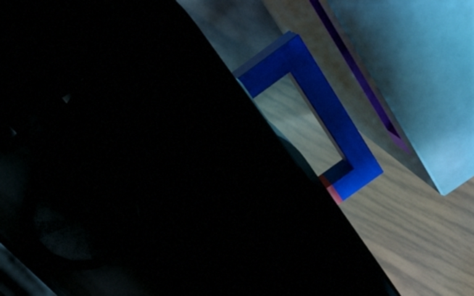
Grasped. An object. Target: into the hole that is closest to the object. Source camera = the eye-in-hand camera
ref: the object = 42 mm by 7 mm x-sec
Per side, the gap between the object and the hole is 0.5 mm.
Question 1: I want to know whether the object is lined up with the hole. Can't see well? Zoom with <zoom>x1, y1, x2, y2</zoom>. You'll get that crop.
<zoom>224, 0, 474, 250</zoom>
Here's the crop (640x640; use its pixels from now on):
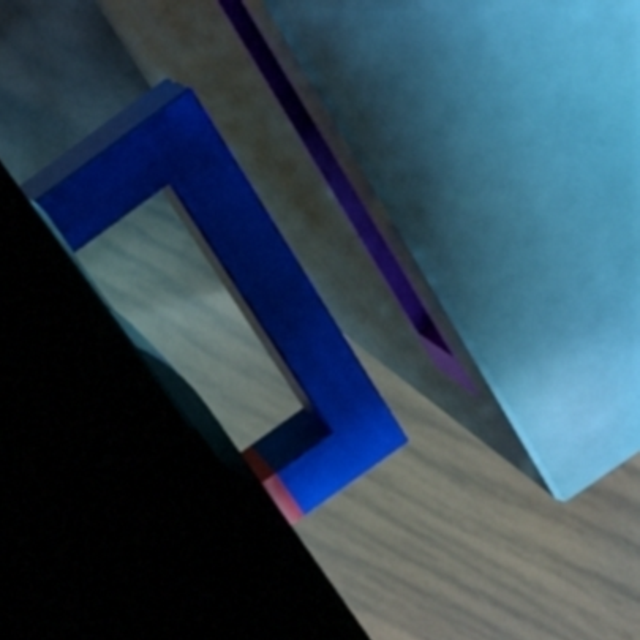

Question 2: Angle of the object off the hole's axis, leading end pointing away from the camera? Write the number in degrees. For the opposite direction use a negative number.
1

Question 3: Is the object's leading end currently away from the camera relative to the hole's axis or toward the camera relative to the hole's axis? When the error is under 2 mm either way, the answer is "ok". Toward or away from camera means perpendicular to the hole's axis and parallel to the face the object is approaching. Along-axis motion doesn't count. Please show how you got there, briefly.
Leading end at (293, 266), hole at (334, 176)
Gap along the axis ≈ 8.6 mm
Pushed straight in, it lands at (370, 212)
Its miss has a component of 7.6 px toward the camera
Scale that way ≈ 2.31 px/mm
Offset = 7.6 / 2.31 = 3.3 mm
Answer: toward

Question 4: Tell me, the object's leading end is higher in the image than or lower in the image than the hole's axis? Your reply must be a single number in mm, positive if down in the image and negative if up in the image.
4.7

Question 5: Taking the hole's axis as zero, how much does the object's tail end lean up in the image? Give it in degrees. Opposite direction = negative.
0

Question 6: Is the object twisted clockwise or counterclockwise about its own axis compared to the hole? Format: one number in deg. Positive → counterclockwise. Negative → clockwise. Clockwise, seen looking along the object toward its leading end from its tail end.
-2

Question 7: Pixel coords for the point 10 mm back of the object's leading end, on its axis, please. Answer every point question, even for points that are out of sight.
(206, 329)

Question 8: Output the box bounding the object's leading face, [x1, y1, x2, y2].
[167, 76, 409, 441]

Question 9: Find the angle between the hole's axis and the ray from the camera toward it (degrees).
78 deg

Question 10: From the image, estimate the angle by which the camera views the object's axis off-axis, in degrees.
80 deg
